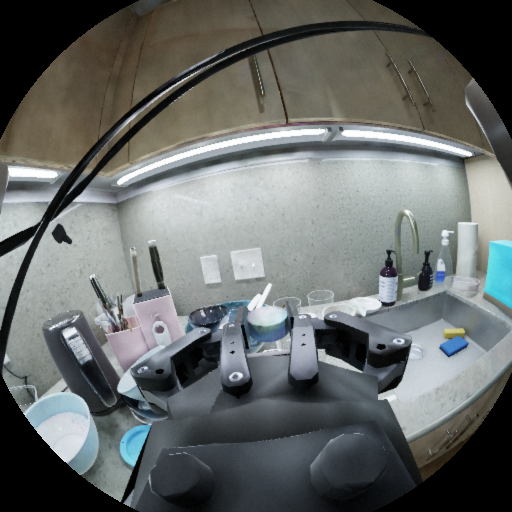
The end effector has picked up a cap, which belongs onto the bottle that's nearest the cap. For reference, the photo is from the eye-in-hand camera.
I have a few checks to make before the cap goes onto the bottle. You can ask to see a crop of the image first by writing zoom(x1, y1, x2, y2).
zoom(210, 310, 310, 410)
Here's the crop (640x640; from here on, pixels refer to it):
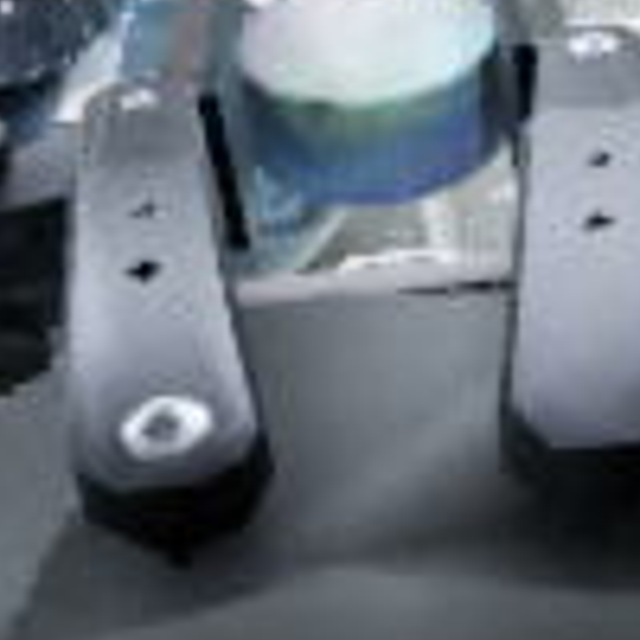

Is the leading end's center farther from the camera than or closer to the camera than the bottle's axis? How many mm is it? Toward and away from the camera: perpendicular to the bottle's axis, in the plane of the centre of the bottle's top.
15.2 mm farther

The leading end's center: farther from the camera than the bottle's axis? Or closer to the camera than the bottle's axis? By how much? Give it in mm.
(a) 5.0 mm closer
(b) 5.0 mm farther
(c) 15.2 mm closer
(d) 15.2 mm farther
d

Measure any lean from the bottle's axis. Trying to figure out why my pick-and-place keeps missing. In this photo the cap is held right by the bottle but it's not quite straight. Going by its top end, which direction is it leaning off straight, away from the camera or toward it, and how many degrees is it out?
Toward the camera, 3°

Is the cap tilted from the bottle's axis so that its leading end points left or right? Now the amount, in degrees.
1° left

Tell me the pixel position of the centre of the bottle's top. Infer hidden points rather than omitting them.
[401, 313]

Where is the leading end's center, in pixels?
[379, 129]

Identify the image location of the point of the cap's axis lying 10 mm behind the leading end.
[371, 65]

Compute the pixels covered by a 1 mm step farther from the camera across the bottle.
4.9

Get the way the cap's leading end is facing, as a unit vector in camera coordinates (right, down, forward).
[0.13, 0.97, 0.22]

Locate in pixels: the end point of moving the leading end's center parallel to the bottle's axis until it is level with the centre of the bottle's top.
[395, 243]

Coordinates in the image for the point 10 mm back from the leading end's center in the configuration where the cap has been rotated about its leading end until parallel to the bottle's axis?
[370, 64]
